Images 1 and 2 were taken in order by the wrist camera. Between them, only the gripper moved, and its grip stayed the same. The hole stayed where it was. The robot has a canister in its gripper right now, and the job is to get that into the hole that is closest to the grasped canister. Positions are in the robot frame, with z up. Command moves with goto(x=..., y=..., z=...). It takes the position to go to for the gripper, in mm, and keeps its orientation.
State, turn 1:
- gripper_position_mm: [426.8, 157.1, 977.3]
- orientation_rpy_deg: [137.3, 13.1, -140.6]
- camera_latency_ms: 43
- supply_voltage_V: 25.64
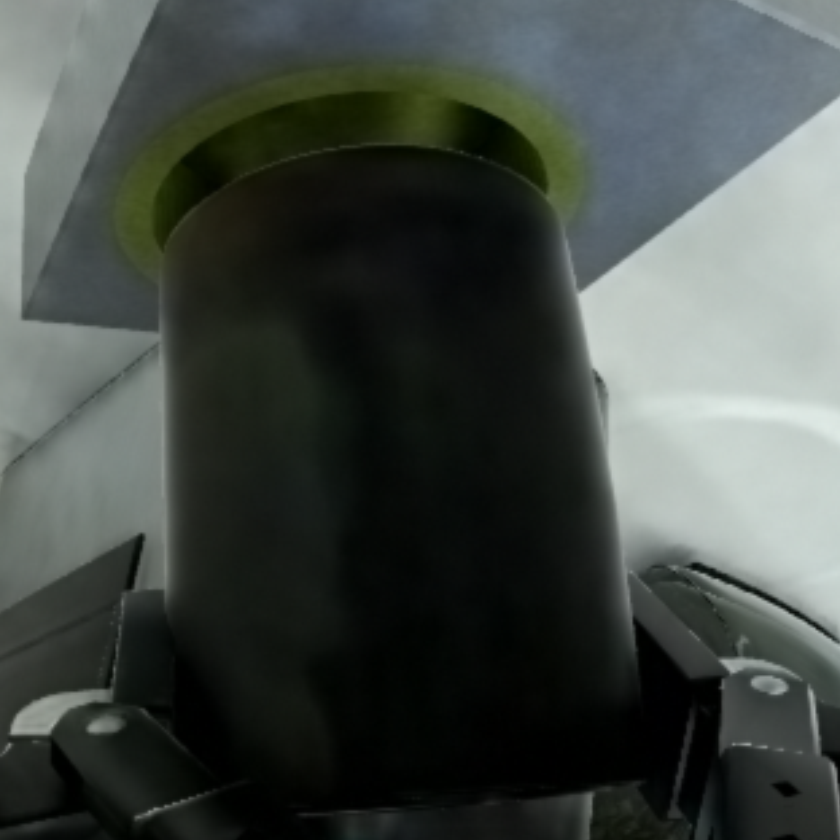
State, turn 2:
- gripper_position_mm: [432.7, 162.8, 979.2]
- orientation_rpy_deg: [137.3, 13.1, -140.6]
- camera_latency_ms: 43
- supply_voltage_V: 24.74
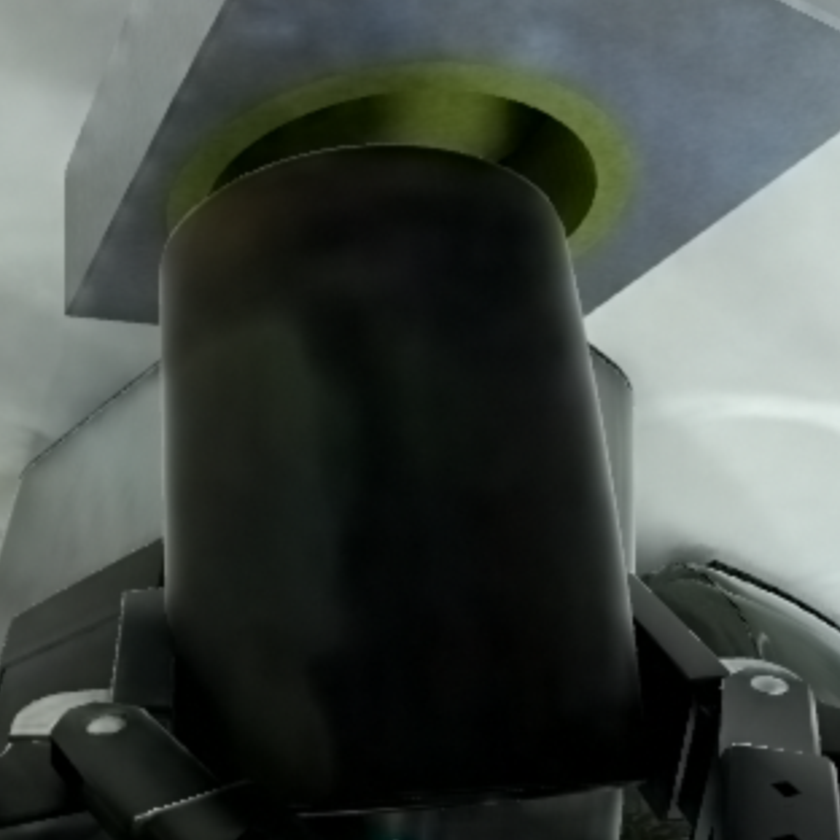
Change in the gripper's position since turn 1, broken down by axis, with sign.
[5.9, 5.7, 1.9]
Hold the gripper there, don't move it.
goto(x=432.7, y=162.8, z=979.2)
